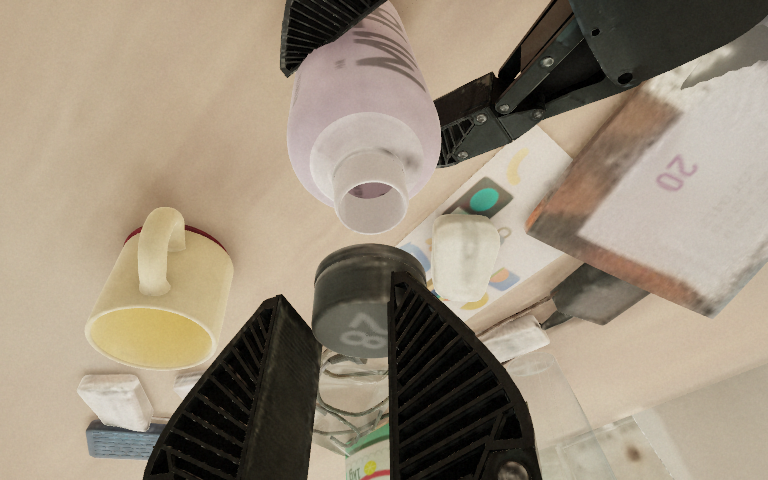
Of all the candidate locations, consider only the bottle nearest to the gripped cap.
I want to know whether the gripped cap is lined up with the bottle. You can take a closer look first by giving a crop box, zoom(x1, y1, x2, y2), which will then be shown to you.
zoom(240, 150, 490, 400)
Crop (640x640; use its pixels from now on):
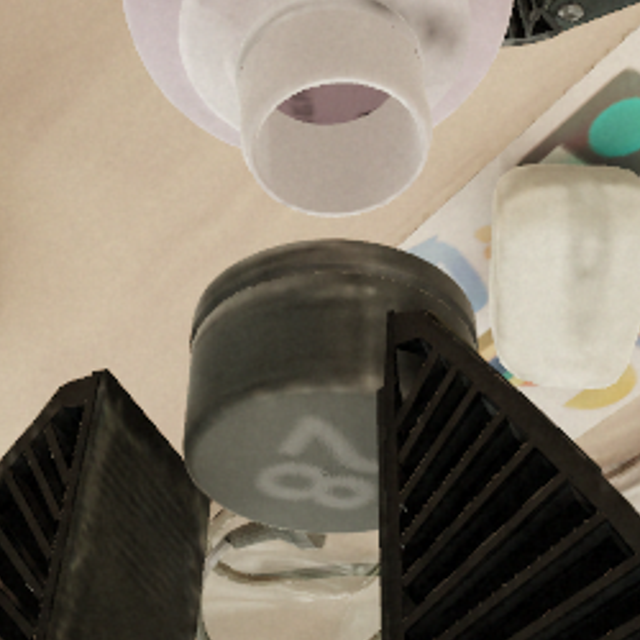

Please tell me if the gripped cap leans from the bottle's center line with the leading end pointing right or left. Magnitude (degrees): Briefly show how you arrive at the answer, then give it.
Leading end at (335, 329)
10 mm back along its center line: (333, 407)
If it were straight, that would be at (341, 403)
The difference has a component of 8.5 px left
At about 9.79 px/mm, that's 8.5 / 9.79 = 0.9 mm
Its rear end leans asin(0.9 / 10) = 5° that way, so its leading end points right
Final answer: 5 deg right

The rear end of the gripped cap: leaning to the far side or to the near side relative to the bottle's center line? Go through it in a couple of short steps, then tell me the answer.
Leading end at (335, 329)
10 mm back along its center line: (333, 407)
If it were straight, that would be at (341, 403)
The difference has a component of 3.7 px to the far side
At about 5.93 px/mm, that's 3.7 / 5.93 = 0.6 mm
Its rear end leans asin(0.6 / 10) = 3° that way, so its leading end points to the near side
Final answer: Far side
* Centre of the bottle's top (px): (338, 149)
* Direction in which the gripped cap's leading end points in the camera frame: [-0.01, -0.74, 0.67]
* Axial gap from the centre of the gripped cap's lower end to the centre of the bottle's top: 31.0 mm
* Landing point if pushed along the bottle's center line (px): (318, 149)
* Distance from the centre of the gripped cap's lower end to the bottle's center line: 2.6 mm
